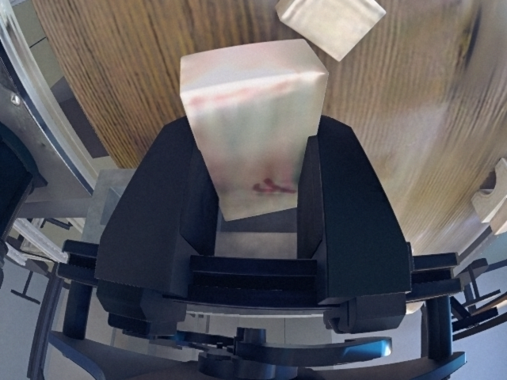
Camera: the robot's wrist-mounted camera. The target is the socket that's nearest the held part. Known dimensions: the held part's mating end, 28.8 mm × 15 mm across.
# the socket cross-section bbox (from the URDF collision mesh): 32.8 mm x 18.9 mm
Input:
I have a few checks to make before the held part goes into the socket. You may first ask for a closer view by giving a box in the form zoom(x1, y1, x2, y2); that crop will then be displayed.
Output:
zoom(120, 50, 360, 290)
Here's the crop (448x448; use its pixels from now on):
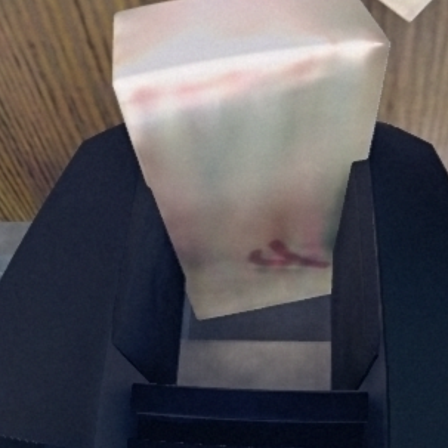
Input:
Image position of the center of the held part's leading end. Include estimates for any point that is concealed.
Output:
(260, 275)
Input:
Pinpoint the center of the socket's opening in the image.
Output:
(259, 297)
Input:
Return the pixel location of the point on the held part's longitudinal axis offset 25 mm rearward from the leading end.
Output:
(256, 203)
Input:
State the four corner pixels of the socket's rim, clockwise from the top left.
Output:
(184, 256), (335, 257), (340, 341), (176, 339)
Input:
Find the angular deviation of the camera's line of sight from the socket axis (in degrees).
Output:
23.4
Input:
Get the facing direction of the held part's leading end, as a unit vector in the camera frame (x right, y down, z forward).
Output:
[0.05, 0.49, 0.87]
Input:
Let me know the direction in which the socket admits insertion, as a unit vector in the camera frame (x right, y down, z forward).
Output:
[0.03, 0.46, 0.89]
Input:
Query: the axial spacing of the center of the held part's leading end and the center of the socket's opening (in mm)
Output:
2.2
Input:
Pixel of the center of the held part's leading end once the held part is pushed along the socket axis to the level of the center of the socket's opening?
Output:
(260, 279)
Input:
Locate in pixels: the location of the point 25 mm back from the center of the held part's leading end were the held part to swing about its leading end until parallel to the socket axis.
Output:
(258, 207)
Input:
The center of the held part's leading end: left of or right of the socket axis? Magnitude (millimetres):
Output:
0.4 mm right
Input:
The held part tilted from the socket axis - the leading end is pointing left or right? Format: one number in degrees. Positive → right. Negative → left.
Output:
0.9
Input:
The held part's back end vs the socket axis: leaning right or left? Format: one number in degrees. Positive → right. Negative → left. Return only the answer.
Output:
-0.9
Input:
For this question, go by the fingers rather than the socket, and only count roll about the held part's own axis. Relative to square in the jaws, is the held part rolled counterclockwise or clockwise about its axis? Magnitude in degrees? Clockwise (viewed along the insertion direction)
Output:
14.5° counterclockwise
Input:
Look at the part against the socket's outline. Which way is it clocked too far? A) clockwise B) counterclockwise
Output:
B
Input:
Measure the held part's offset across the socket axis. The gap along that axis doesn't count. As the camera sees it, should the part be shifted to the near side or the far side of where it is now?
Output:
the near side
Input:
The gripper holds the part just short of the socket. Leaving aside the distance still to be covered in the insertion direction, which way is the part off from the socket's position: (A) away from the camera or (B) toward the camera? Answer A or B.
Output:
A
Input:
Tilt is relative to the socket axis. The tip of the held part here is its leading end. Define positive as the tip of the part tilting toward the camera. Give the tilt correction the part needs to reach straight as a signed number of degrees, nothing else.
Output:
-1.8
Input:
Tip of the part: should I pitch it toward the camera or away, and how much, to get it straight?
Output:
Away, 1.8°
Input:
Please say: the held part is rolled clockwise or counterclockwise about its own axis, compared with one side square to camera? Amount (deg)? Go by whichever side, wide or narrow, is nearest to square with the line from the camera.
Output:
8.8° counterclockwise
